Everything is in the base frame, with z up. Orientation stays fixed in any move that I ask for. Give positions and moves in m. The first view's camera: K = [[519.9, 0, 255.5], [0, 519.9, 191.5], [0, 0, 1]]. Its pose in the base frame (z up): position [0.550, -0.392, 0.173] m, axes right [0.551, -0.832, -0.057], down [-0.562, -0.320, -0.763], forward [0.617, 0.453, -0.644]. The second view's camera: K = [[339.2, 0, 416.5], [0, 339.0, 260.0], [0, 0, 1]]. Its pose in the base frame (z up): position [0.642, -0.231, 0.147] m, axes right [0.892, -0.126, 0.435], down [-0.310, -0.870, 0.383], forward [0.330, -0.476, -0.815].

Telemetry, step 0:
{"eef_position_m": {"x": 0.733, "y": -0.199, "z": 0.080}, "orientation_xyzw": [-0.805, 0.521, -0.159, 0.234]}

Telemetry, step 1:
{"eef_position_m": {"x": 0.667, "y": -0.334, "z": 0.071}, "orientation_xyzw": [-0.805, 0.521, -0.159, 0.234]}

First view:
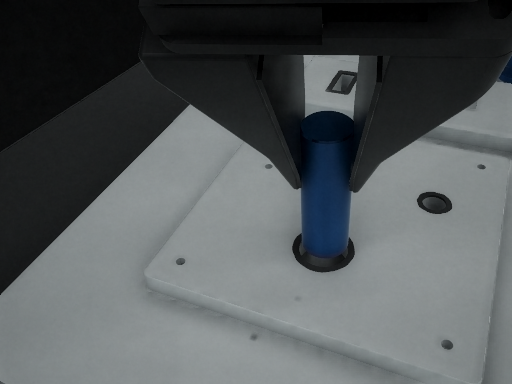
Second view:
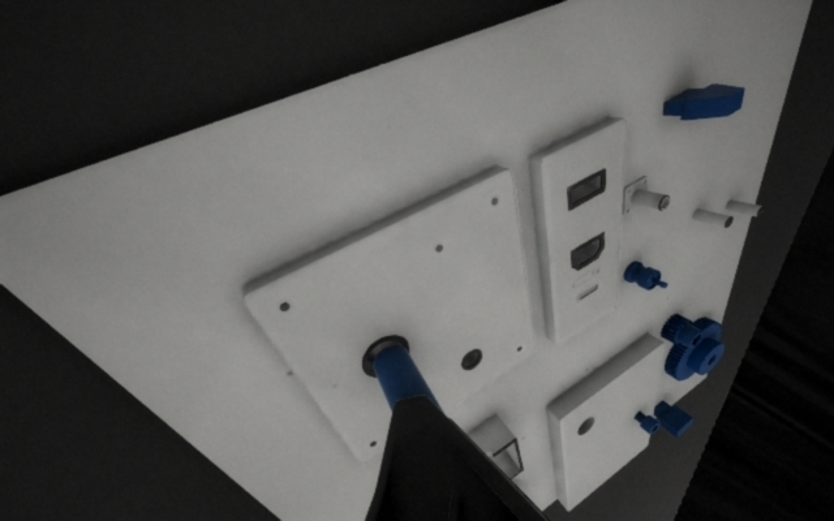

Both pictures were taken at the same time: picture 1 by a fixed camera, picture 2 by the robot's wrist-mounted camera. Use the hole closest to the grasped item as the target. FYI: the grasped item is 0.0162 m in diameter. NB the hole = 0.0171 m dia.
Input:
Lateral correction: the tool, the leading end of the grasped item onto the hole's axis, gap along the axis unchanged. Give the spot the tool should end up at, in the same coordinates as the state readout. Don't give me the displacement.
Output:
{"x": 0.666, "y": -0.334, "z": 0.071}
